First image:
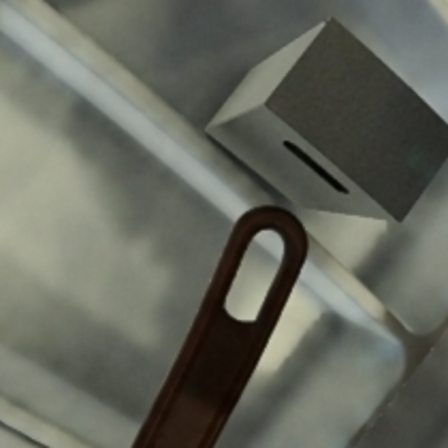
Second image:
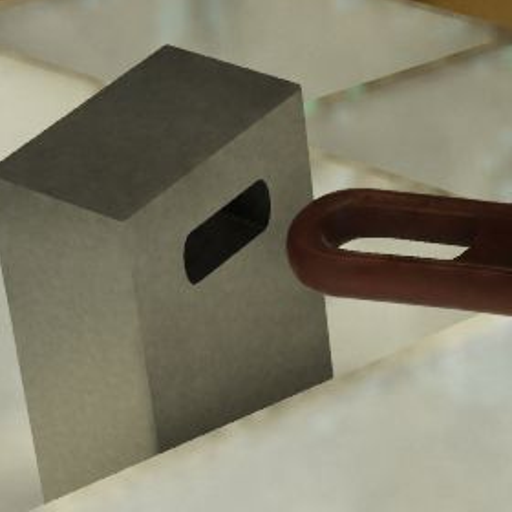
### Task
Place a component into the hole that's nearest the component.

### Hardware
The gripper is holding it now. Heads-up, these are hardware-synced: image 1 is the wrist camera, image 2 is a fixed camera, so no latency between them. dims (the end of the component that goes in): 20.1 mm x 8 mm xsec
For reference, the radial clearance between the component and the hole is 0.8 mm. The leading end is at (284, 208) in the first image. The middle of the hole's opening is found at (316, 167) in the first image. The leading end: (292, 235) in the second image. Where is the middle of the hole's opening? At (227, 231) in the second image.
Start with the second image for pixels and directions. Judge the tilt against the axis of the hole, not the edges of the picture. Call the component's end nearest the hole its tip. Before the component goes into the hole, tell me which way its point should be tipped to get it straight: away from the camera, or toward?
Away
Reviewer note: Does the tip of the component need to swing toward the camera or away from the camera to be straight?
The tip needs to swing 7° away from the camera.
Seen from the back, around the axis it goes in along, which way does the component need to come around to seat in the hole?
Clockwise
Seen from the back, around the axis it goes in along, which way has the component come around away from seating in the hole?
Counterclockwise
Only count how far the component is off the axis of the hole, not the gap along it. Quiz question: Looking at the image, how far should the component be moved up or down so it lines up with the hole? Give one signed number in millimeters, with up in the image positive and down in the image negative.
-2.7 mm
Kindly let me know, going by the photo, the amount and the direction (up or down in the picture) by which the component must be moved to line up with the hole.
Down, 2.7 mm
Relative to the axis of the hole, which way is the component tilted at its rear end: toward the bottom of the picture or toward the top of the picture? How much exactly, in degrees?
Up, 11°
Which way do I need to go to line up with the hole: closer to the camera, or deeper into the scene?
Deeper into the scene.
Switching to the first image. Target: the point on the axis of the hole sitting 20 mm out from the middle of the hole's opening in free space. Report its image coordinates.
(269, 228)
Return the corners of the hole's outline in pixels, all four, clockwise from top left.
(279, 141), (289, 139), (353, 194), (339, 193)
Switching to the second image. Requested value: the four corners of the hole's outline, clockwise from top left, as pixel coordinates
(180, 239), (267, 173), (273, 223), (187, 291)
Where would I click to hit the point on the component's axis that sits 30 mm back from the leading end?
(475, 257)
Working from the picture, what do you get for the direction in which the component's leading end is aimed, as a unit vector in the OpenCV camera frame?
[-0.85, -0.11, 0.51]
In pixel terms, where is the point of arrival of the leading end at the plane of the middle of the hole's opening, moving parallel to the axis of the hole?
(219, 210)
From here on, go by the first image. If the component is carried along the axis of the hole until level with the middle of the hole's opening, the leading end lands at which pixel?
(318, 164)
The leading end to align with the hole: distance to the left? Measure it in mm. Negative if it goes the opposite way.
0.0
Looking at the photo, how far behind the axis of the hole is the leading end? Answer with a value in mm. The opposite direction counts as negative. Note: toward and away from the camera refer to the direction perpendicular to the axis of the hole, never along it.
-4.9
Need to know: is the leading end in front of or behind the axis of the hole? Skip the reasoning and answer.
In front
